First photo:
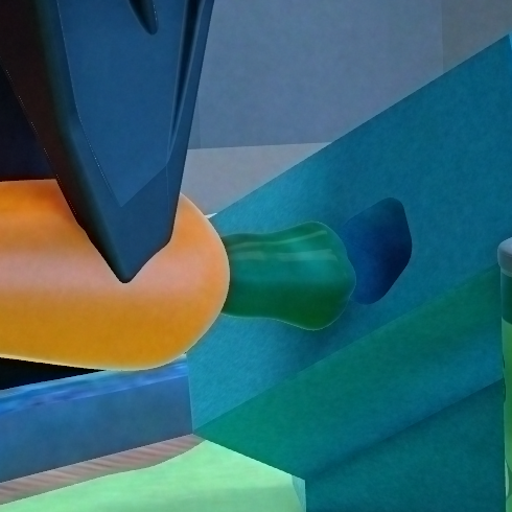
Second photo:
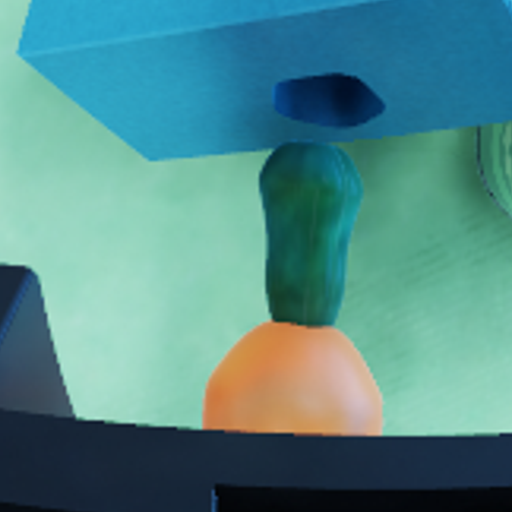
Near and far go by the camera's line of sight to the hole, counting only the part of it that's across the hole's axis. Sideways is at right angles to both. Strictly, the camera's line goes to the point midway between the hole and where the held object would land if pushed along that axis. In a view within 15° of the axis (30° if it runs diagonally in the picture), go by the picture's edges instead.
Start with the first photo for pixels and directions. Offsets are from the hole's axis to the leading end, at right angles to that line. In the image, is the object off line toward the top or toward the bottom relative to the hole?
Toward the bottom
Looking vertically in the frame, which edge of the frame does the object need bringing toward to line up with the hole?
The top edge
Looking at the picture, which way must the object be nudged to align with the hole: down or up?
Up
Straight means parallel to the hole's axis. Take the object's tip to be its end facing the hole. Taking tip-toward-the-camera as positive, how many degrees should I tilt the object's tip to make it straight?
8 degrees
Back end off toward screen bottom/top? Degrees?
Toward screen bottom, 17°
